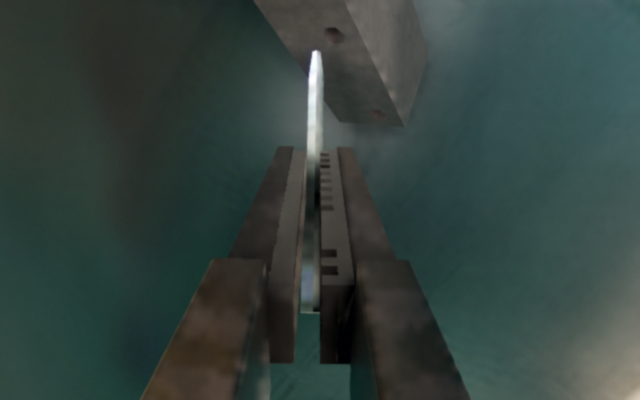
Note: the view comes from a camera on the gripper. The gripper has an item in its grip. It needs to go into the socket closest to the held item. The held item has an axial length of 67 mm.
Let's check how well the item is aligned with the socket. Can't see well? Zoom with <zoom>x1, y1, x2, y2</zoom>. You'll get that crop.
<zoom>190, 0, 390, 200</zoom>
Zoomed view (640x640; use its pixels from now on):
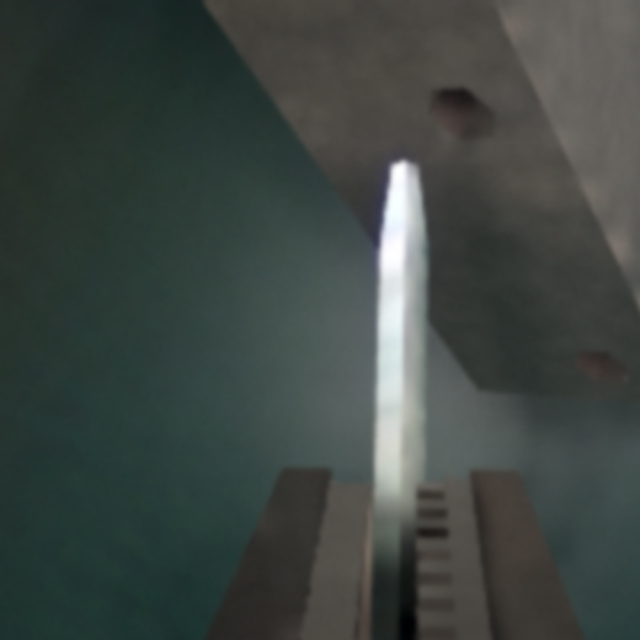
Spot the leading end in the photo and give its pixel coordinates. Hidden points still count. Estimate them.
[404, 170]
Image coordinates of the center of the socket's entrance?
[462, 114]
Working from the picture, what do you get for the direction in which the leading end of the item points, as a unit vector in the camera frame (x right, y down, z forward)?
[0.01, -0.95, 0.30]
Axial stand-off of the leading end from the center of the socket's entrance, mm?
14.1 mm
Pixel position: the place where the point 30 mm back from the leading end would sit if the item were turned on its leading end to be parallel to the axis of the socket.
[275, 484]
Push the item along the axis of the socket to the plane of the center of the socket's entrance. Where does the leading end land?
[459, 37]
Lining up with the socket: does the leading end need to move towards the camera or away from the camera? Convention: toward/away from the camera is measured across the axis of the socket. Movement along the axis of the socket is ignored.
away
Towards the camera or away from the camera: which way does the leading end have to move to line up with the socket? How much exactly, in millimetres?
away, 9.5 mm
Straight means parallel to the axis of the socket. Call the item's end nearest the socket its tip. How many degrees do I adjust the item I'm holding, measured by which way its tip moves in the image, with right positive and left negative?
18°
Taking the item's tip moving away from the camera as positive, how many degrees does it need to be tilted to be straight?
-6°
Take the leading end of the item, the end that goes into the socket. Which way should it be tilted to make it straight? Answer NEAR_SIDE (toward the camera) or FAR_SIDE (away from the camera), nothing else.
NEAR_SIDE
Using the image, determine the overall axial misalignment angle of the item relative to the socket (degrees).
19°
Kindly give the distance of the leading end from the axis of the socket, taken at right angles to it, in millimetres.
9.9 mm
